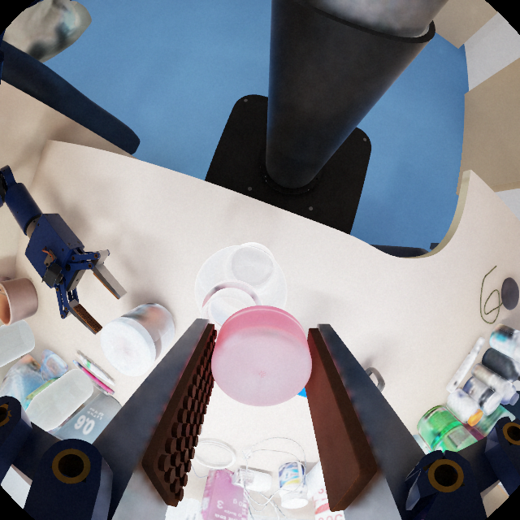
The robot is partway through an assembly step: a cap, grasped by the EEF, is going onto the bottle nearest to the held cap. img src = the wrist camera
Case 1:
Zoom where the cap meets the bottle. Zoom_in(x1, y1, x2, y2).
zoom_in(190, 240, 370, 420)
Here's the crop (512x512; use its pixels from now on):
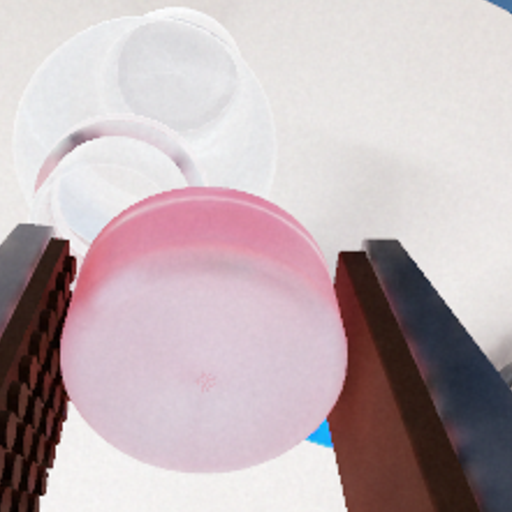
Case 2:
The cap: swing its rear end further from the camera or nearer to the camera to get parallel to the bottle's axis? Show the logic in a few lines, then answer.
If it were straight, the cap would be seen about 26° from end-on
It's seen about 30° from end-on
Its rear end leans 30 - 26 = 4° further from the camera, so its leading end points nearer to the camera
=> nearer
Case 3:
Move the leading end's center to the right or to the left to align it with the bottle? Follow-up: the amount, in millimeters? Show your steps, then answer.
Leading end at [204, 302], bottle at [106, 235]
Gap along the axis ≈ 23.8 mm
Pushed straight on, it lands at [205, 237]
Its miss has a component of 96.9 px to the right
Scale that way ≈ 6.35 px/mm
Offset = 96.9 / 6.35 = 15.3 mm
=> left, 15.3 mm
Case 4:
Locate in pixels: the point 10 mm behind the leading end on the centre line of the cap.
[203, 345]
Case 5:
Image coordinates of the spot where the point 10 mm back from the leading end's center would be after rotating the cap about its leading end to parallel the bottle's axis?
[203, 340]
